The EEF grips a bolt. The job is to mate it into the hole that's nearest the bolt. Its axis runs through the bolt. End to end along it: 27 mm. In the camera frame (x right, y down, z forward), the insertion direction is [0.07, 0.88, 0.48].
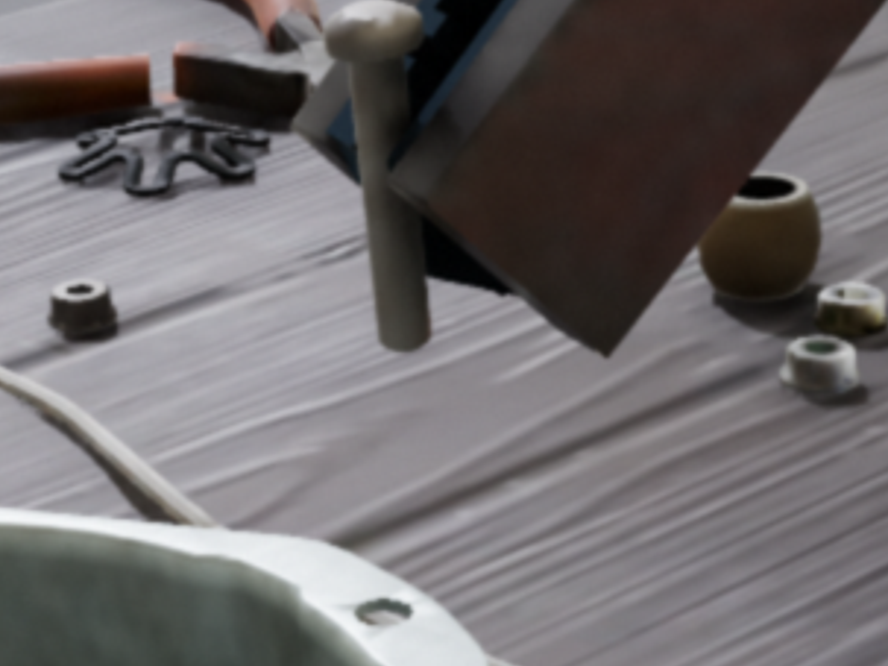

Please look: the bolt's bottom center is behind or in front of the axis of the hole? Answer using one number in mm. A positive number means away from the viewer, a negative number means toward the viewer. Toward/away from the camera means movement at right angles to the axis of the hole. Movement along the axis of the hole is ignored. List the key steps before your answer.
Bottom at (405, 344), hole at (383, 612)
Gap along the axis ≈ 20.8 mm
Pushed straight in, it lands at (411, 578)
Its miss has a component of 32.7 px away from the viewer
Scale that way ≈ 5.81 px/mm
Offset = 32.7 / 5.81 = 5.6 mm
Answer: +5.6

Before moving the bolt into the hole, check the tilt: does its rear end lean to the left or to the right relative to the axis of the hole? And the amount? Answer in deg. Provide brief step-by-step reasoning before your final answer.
Bottom at (405, 344)
20 mm back along its center line: (380, 105)
If it were straight, that would be at (399, 97)
The difference has a component of 18.9 px to the left
At about 13.43 px/mm, that's 18.9 / 13.43 = 1.4 mm
Its rear end leans asin(1.4 / 20) = 4° that way, so its bottom points to the right
Answer: left, 4°

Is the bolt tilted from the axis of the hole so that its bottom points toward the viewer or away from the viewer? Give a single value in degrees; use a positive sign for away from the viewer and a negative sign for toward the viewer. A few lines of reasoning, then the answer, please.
If it were straight, the bolt would be seen about 67° from end-on
It's seen about 63° from end-on
Its rear end leans 67 - 63 = 4° toward the viewer, so its bottom points away from the viewer
Answer: +4

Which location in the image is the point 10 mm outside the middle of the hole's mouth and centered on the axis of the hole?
(380, 500)

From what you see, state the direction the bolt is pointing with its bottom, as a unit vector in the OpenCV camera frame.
[0.15, 0.84, 0.53]

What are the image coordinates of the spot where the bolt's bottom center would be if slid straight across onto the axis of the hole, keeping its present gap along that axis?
(376, 374)

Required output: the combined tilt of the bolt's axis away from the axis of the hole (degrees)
6°
